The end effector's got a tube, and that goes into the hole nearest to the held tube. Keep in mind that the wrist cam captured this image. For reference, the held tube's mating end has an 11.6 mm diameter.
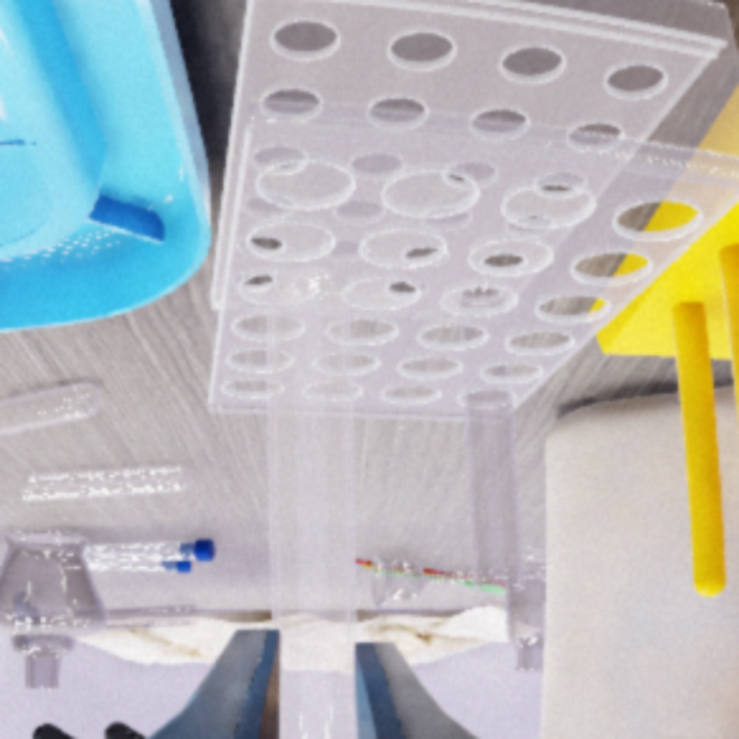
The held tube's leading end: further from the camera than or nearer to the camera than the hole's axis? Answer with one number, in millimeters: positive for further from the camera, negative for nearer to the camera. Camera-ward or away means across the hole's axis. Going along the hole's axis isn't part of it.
-1.7
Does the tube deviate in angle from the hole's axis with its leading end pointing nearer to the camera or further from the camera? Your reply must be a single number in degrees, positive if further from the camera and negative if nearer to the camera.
-15
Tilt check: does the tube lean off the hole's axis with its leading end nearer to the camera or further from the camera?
Nearer
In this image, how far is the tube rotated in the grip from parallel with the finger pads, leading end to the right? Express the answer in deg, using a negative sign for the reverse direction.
0
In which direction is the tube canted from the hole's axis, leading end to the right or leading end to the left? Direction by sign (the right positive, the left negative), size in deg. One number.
-1
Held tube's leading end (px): [307, 265]
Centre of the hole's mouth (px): [305, 186]
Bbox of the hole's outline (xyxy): [259, 163, 353, 208]
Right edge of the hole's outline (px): [353, 186]
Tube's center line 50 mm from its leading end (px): [314, 623]
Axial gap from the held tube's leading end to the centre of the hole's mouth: 13.7 mm
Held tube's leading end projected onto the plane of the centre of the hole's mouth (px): [307, 181]
